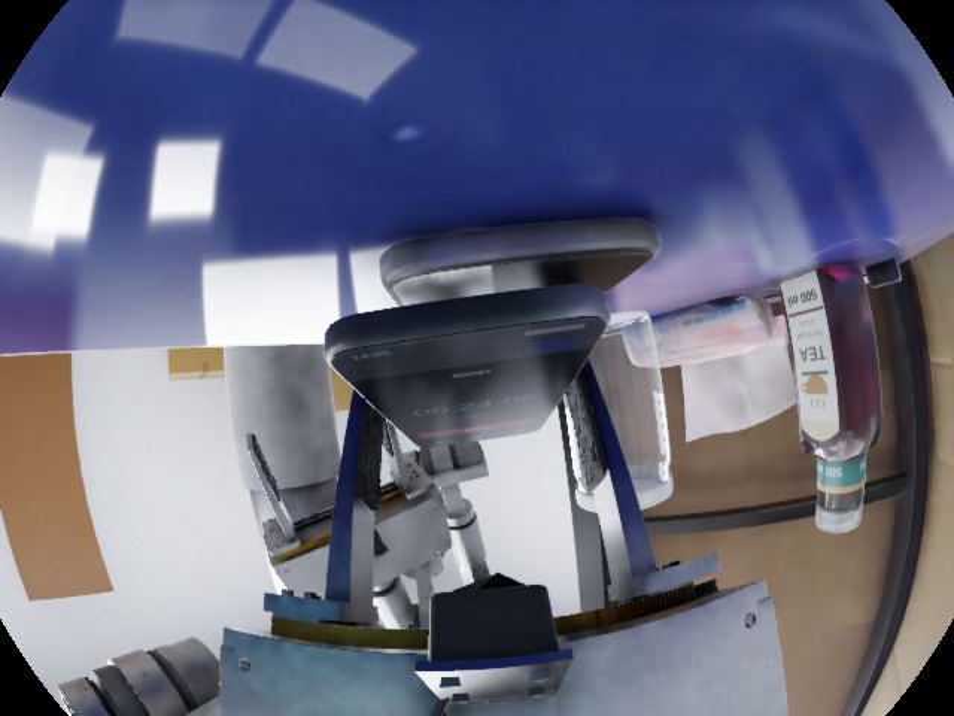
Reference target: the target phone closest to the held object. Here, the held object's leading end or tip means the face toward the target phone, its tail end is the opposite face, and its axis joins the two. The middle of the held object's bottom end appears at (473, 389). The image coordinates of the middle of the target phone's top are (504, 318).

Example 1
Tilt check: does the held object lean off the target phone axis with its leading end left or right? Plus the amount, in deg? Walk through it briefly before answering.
Leading end at (473, 389)
10 mm back along its center line: (476, 411)
If it were straight, that would be at (476, 412)
The difference has a component of 0.2 px right
At about 2.36 px/mm, that's 0.2 / 2.36 = 0.1 mm
Its tail end leans asin(0.1 / 10) = 1° that way, so its leading end points left
Answer: left, 1 degree

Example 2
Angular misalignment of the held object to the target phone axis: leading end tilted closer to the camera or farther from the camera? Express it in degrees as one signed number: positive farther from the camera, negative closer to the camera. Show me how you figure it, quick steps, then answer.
If it were straight, the held object would be seen about 90° from end-on
It's seen about 72° from end-on
Its tail end leans 90 - 72 = 18° closer to the camera, so its leading end points farther from the camera
Answer: +18

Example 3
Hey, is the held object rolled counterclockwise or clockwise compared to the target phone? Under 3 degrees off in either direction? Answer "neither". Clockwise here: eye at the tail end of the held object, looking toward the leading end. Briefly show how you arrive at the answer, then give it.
Across its leading end, its midline runs from (385, 401) to (560, 376)
Matched to the target phone, that would run from (384, 400) to (560, 376)
So it's rolled about 1° counterclockwise
Answer: neither
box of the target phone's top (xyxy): [375, 246, 675, 350]
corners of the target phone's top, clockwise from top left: (375, 280), (675, 246), (550, 333), (432, 350)
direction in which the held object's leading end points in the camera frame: [-0.14, -0.91, 0.38]
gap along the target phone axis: 29.1 mm
